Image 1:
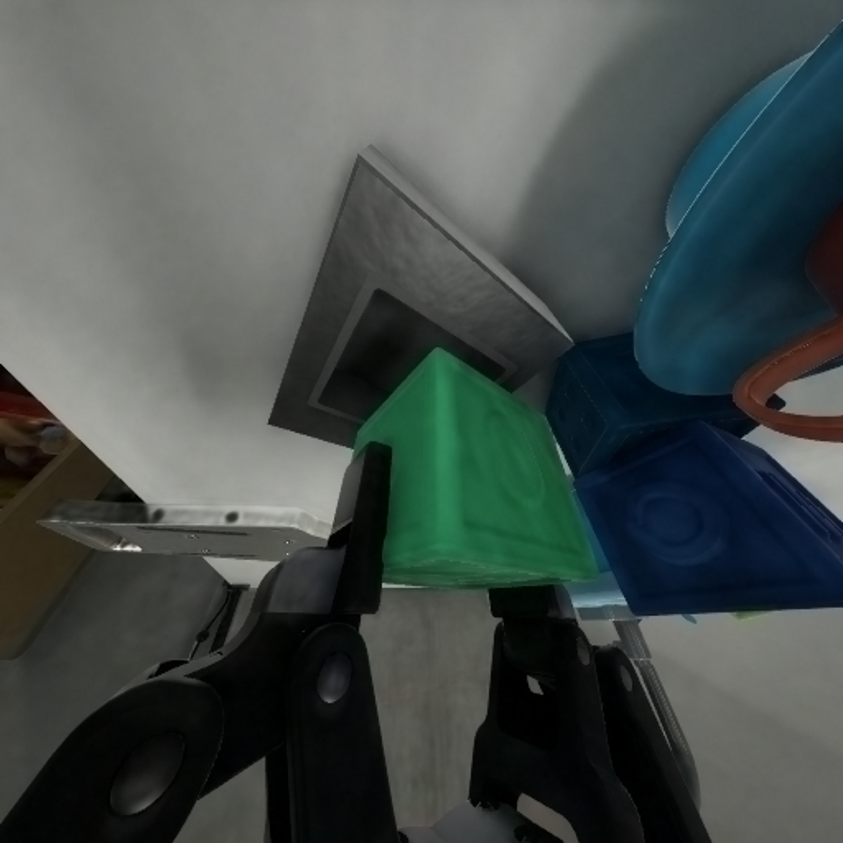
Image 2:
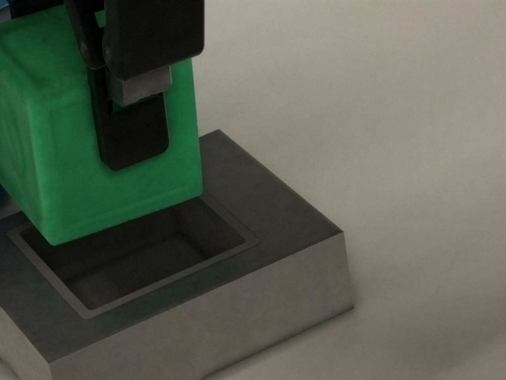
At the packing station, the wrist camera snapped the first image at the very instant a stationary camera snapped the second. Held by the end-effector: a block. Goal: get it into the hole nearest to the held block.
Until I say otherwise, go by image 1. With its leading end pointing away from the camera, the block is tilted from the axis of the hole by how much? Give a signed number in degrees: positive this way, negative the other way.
-1.4

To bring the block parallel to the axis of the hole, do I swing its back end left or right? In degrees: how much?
3.7° right

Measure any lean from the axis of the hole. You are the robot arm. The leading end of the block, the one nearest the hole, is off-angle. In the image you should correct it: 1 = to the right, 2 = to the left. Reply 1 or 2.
2

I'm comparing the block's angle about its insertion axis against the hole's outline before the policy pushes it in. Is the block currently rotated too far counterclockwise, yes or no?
No.

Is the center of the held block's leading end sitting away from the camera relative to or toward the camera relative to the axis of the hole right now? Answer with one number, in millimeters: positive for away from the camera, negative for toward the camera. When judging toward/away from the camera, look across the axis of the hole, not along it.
9.0

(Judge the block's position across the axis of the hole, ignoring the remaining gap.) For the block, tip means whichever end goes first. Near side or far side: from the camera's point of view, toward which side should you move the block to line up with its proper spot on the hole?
Near side

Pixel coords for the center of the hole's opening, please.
(407, 387)

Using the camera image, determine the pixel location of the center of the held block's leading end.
(446, 422)

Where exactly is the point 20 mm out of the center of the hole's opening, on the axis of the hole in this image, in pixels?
(408, 425)

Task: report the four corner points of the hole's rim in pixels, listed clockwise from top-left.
(376, 285), (508, 369), (424, 441), (316, 403)

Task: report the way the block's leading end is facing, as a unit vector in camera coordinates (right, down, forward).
[0.02, -0.79, 0.61]

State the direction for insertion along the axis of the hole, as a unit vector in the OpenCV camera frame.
[-0.04, -0.77, 0.63]

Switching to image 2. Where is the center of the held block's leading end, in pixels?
(95, 184)

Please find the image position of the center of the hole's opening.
(130, 236)

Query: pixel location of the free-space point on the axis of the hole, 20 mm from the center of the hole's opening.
(120, 185)

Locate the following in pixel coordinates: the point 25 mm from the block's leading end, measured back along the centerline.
(86, 119)

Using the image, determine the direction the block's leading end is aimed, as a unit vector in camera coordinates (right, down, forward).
[0.07, 0.84, 0.54]

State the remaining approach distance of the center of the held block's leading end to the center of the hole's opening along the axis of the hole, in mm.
12.9 mm

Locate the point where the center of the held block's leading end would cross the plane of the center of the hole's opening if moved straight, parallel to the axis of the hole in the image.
(102, 216)

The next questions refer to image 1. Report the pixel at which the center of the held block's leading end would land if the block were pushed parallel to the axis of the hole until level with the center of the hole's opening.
(443, 399)
